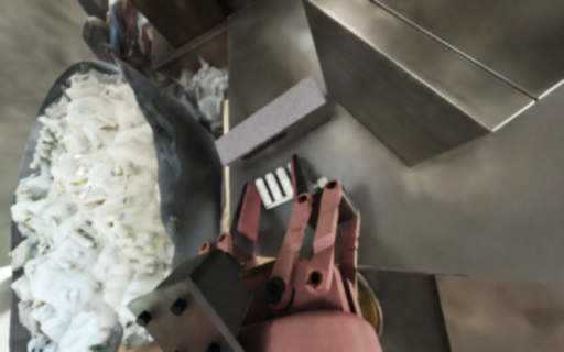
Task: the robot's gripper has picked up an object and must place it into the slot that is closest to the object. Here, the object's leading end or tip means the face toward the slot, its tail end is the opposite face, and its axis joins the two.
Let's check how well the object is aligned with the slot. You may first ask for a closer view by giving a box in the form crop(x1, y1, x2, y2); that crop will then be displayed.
crop(190, 100, 320, 230)
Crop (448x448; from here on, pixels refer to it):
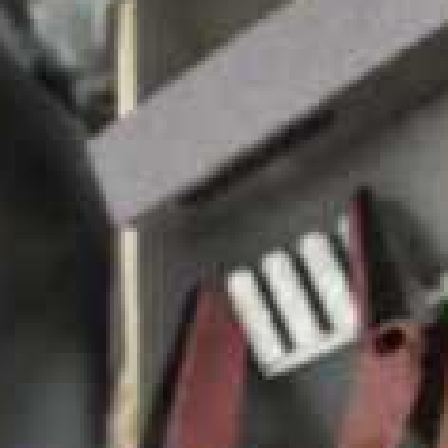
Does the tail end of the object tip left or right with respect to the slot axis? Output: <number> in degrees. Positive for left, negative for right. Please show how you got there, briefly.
Leading end at [291, 246]
30 mm back along its center line: [332, 342]
If it were straight, that would be at [331, 342]
The difference has a component of 0.9 px right
At about 3.55 px/mm, that's 0.9 / 3.55 = 0.3 mm
Its tail end leans asin(0.3 / 30) = 1° that way, so its leading end points left
=> -1
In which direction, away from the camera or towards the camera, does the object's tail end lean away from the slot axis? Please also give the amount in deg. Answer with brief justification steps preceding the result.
If it were straight, the object would be seen about 75° from end-on
It's seen about 79° from end-on
Its tail end leans 79 - 75 = 4° away from the camera, so its leading end points towards the camera
=> away, 4°
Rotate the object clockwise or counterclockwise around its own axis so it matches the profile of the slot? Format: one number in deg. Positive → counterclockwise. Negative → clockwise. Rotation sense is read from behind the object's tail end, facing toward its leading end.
-1
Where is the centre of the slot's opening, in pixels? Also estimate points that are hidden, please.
[255, 162]
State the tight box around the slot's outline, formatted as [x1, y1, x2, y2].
[177, 111, 336, 206]
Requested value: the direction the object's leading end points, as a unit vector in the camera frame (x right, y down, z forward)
[-0.40, -0.91, 0.15]
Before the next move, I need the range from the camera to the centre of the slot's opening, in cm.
16.3 cm
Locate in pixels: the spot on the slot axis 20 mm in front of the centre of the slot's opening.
[283, 228]
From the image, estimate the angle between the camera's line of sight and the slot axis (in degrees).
67°
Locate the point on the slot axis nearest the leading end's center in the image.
[283, 228]
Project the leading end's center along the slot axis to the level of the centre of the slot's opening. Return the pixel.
[266, 186]
